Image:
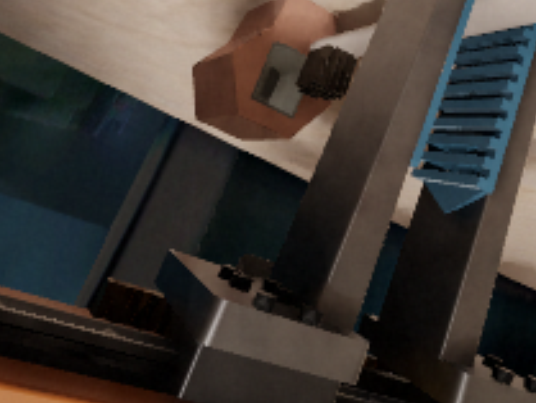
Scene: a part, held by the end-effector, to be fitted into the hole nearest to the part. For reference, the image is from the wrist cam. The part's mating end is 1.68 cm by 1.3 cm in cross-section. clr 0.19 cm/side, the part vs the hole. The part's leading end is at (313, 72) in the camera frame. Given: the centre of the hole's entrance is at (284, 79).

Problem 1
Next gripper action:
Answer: Swing the part's back end 3° away from the viewer, pivoting on its leading end. Shift the part 0.15 cm toward the viewer. Then push it straight in.
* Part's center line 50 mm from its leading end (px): (390, 52)
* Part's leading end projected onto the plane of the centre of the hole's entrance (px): (288, 78)
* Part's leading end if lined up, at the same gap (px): (309, 73)
